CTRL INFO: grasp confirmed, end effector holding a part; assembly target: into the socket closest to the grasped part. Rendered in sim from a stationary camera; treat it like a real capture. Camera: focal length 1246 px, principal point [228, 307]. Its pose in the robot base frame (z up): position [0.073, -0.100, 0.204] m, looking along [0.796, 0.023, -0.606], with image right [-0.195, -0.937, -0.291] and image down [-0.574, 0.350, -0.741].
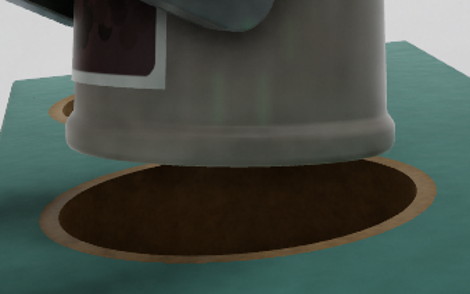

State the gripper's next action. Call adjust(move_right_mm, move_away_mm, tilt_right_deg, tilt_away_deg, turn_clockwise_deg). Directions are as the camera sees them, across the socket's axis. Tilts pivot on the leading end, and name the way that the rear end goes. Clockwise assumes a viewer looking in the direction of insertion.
adjust(0.3, -0.5, -6, -7, 0)

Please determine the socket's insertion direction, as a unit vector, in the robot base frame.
[-0.27, 0.26, -0.93]

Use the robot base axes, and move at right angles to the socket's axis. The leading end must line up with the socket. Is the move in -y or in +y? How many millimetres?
0.3 mm -y

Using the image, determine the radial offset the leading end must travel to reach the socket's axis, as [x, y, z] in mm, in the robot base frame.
[-0.5, -0.3, 0.1]
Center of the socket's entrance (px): [236, 197]
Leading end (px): [230, 147]
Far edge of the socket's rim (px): [233, 155]
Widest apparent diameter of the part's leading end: 328 px
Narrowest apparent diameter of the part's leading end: 39 px
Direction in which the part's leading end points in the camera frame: [-0.02, 0.97, 0.24]
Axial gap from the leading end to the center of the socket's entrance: 6.9 mm
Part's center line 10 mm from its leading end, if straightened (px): [223, 74]
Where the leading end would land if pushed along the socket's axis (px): [234, 197]
